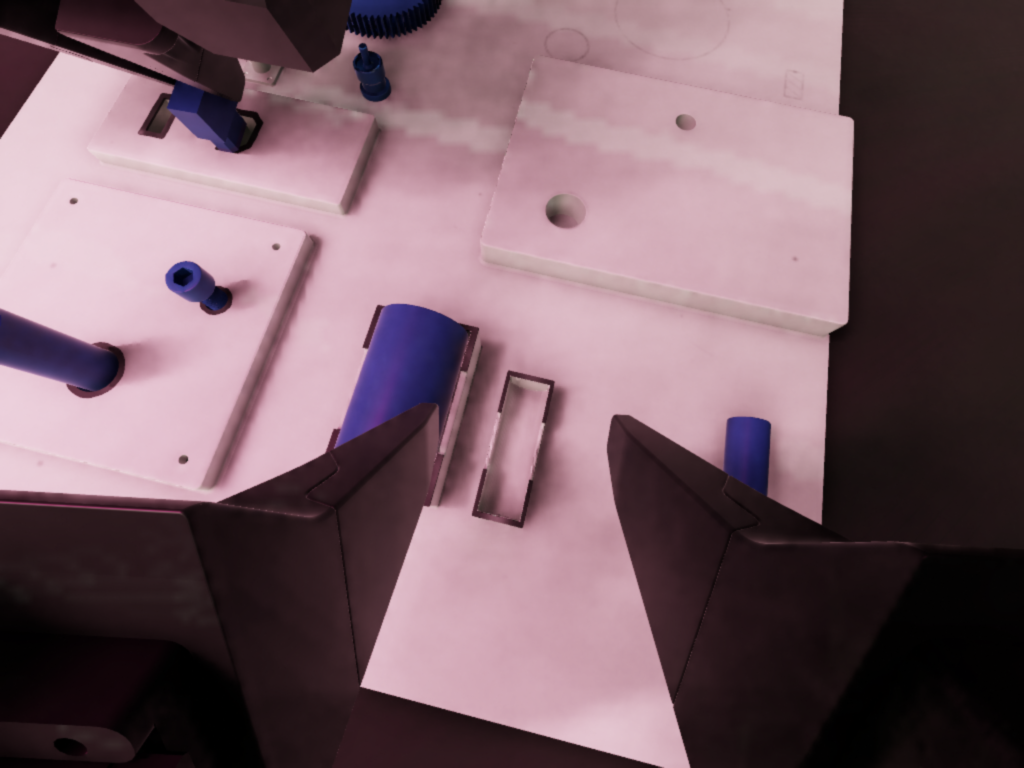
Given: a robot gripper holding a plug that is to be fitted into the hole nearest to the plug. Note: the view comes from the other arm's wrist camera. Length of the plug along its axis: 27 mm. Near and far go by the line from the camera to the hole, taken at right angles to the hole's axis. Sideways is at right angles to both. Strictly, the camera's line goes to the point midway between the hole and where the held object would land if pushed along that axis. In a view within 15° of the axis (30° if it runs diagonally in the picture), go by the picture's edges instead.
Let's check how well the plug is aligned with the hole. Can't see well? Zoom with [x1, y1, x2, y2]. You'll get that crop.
[160, 20, 330, 190]
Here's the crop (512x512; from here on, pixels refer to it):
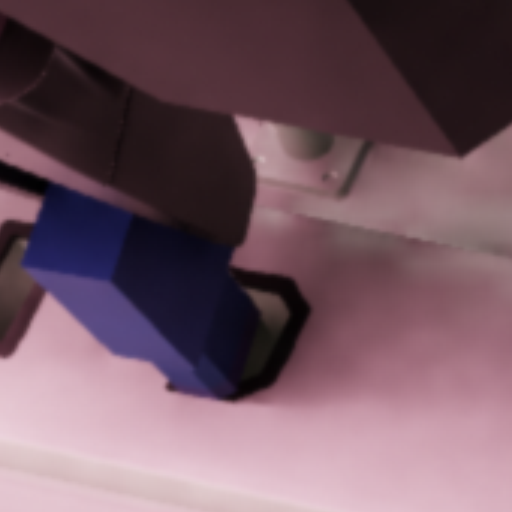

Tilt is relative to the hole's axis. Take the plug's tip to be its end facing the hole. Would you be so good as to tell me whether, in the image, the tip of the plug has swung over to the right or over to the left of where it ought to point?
It has swung 6° over to the right.

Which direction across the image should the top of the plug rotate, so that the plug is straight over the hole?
Right

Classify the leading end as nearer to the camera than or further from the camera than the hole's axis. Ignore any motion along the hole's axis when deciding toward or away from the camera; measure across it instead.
nearer

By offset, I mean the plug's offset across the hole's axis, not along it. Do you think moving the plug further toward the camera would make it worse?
Yes

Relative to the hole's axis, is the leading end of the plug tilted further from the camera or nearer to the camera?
further

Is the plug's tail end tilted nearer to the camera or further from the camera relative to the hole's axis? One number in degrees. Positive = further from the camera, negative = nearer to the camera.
-4
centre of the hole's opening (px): (243, 336)
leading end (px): (223, 347)
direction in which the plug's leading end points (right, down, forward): [0.02, 0.15, 0.99]
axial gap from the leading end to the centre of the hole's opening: 2.1 mm
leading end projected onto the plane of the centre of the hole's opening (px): (232, 358)
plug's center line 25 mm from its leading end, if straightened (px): (110, 189)
